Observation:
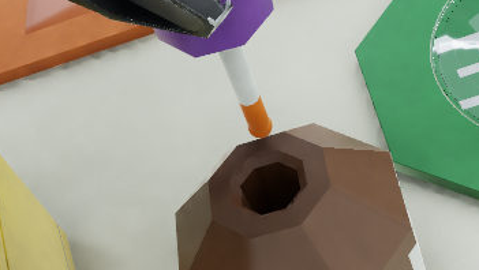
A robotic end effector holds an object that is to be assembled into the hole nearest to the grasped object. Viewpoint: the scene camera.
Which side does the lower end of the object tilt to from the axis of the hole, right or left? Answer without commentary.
left

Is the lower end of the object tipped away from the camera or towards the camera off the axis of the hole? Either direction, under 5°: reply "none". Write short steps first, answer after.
If it were straight, the object would be seen about 44° from end-on
It's seen about 35° from end-on
Its upper end leans 44 - 35 = 9° towards the camera, so its lower end points away from the camera
Answer: away

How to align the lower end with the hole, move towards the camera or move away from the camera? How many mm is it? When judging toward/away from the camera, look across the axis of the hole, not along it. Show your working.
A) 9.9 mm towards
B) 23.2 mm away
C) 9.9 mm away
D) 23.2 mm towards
Lower end at [262, 132], hole at [267, 183]
Gap along the axis ≈ 2.1 mm
Pushed straight in, it lands at [266, 139]
Its miss has a component of 40.0 px away from the camera
Scale that way ≈ 4.06 px/mm
Offset = 40.0 / 4.06 = 9.9 mm
Answer: A
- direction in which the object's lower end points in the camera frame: [0.27, 0.52, 0.81]
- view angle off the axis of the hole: 41°
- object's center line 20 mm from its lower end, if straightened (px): [228, 58]
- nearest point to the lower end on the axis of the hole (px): [263, 176]
